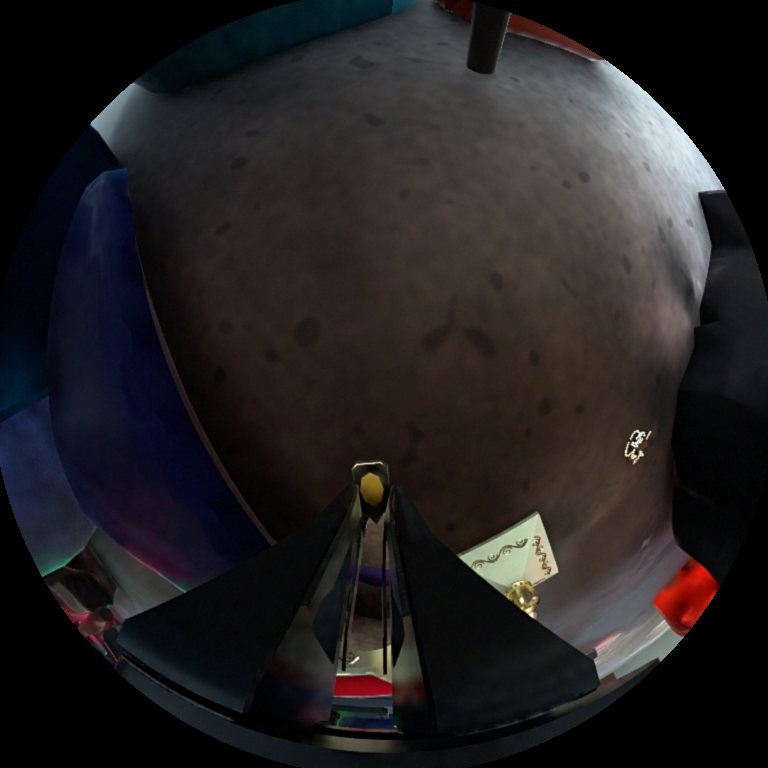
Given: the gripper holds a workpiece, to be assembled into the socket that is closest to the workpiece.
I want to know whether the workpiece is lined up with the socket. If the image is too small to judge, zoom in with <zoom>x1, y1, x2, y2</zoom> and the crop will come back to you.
<zoom>270, 420, 460, 610</zoom>
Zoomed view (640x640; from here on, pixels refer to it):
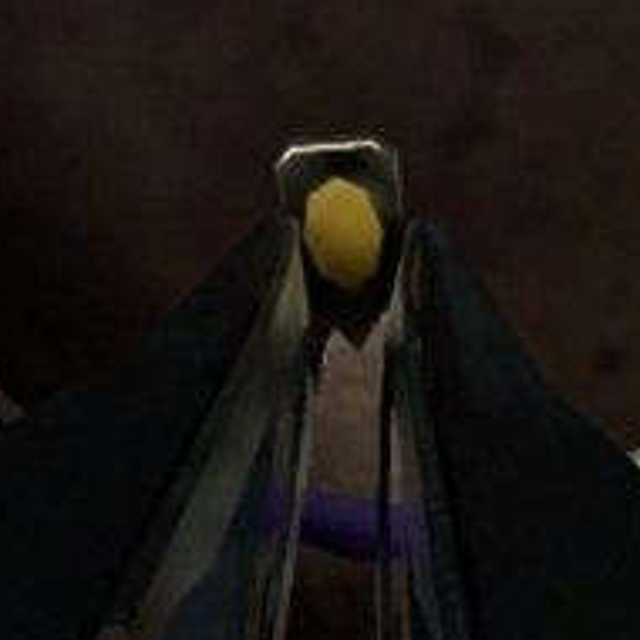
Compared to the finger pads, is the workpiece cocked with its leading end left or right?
Right
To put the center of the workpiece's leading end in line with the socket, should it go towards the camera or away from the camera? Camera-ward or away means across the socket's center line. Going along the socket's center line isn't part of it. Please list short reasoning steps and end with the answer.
Leading end at (359, 347), socket at (357, 528)
Gap along the axis ≈ 24.5 mm
Pushed straight in, it lands at (323, 484)
Its miss has a component of 33.9 px away from the camera
Scale that way ≈ 6.03 px/mm
Offset = 33.9 / 6.03 = 5.6 mm
Answer: Towards
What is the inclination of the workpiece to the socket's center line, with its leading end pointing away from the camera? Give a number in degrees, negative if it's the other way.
-5
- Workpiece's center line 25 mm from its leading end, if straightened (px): (406, 156)
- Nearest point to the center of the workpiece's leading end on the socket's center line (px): (399, 393)
